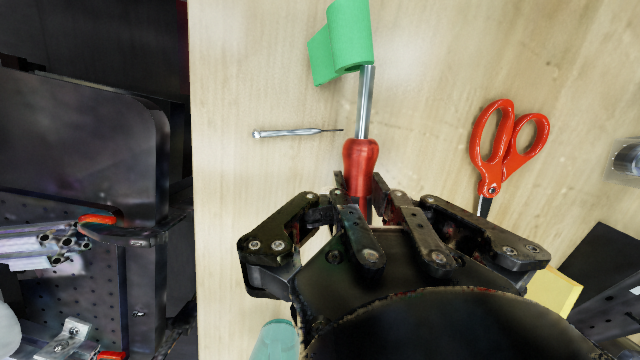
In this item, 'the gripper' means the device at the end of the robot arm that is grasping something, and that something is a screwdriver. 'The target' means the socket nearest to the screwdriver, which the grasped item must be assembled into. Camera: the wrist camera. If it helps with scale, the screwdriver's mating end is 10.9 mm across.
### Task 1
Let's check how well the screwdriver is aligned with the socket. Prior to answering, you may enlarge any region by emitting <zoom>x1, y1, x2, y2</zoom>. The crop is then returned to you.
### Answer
<zoom>320, 50, 420, 150</zoom>
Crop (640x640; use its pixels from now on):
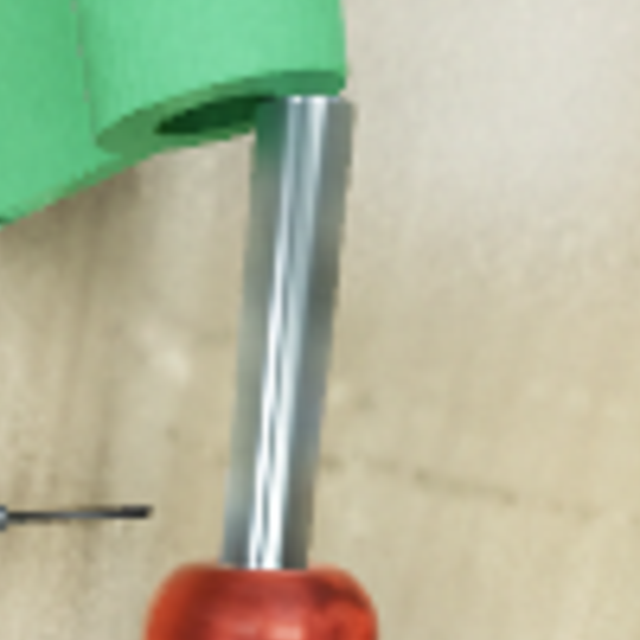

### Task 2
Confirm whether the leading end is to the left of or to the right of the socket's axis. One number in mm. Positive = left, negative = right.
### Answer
-9.5

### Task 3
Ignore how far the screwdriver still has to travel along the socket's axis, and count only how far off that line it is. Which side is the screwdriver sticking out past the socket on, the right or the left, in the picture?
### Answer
right

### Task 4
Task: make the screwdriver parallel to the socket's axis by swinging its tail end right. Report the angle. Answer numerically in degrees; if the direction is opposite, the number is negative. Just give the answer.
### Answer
11.8

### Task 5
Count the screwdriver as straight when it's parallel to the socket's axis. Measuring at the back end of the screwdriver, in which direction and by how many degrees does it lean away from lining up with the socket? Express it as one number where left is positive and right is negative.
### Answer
+11.8°

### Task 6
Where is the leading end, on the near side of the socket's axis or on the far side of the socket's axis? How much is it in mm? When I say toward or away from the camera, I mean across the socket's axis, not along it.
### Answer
Hard to tell from this view: probably between 12.0 mm to the near side and 2.0 mm to the far side. I'd look again from closer, or from another side.

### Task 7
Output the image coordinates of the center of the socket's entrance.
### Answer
(218, 115)

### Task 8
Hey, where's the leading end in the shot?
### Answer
(306, 105)

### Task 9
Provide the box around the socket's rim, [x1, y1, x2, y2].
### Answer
[154, 92, 283, 135]

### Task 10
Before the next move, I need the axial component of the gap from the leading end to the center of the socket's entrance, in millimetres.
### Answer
2.1 mm

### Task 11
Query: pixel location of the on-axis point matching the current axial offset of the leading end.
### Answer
(220, 136)

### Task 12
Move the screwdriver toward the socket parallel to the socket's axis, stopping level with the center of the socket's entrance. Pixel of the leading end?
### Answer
(303, 83)
